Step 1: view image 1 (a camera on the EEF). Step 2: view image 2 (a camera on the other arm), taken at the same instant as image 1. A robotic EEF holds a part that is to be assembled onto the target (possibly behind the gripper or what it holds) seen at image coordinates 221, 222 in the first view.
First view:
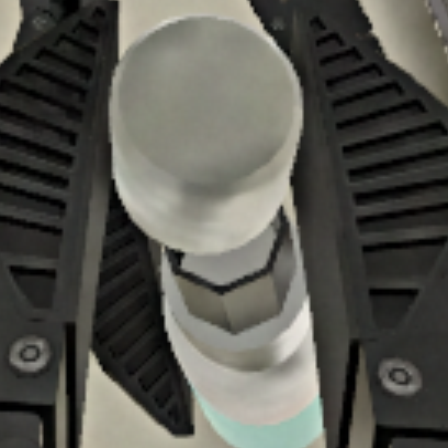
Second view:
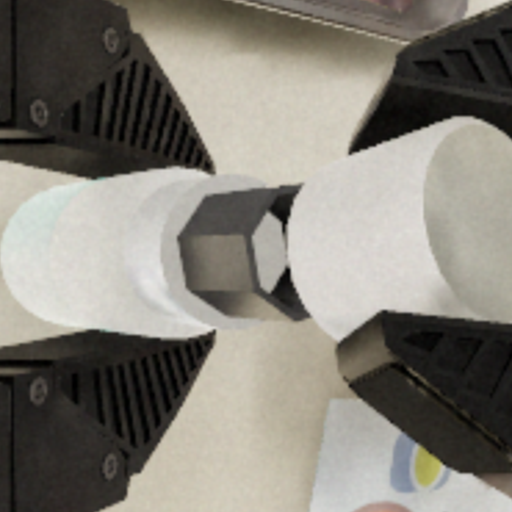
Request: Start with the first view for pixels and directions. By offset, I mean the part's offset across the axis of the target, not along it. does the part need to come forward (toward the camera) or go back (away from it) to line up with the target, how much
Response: forward, 2.9 mm
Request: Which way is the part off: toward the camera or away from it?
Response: Away from the camera, 2.9 mm.
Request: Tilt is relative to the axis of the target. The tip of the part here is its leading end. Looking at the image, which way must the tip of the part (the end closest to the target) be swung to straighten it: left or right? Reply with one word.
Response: right
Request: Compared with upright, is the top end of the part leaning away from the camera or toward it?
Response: toward
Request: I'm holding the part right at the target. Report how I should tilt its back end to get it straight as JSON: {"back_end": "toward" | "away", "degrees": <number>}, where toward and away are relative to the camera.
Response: {"back_end": "away", "degrees": 4}
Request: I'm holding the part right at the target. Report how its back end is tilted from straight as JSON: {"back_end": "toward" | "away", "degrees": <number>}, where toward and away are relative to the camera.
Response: {"back_end": "toward", "degrees": 4}
